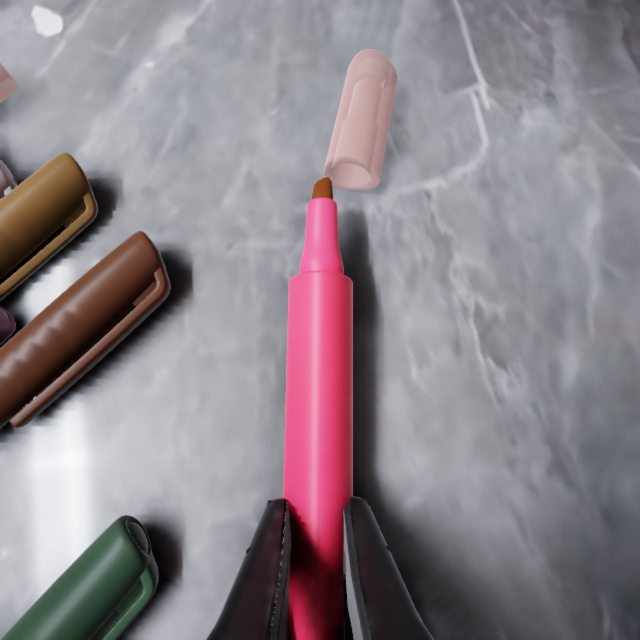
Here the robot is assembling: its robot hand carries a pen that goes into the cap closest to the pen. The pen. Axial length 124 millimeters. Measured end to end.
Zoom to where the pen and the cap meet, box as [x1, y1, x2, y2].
[190, 60, 400, 270]
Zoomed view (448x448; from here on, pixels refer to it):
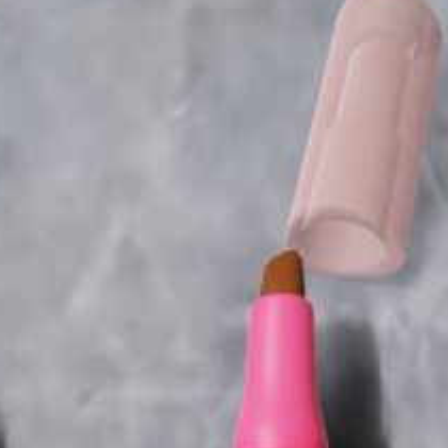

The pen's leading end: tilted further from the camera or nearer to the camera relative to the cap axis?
nearer

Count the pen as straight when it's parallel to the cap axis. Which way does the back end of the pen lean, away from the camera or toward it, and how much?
Away from the camera, 4 degrees.

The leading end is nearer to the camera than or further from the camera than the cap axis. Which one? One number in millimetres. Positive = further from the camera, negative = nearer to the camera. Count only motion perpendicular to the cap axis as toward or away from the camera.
-9.0

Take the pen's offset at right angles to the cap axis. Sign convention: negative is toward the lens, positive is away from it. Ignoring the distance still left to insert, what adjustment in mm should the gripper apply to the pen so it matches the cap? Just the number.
9.0

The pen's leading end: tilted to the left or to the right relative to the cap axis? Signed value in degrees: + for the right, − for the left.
-11

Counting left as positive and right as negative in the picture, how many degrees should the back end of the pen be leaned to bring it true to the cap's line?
11°
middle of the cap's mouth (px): x=341, y=247
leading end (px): x=286, y=248
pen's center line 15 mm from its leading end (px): x=285, y=371
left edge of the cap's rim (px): x=300, y=237
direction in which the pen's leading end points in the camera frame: [0.01, -0.98, 0.18]
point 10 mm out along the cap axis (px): x=327, y=316
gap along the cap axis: 7.6 mm
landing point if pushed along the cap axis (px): x=299, y=192
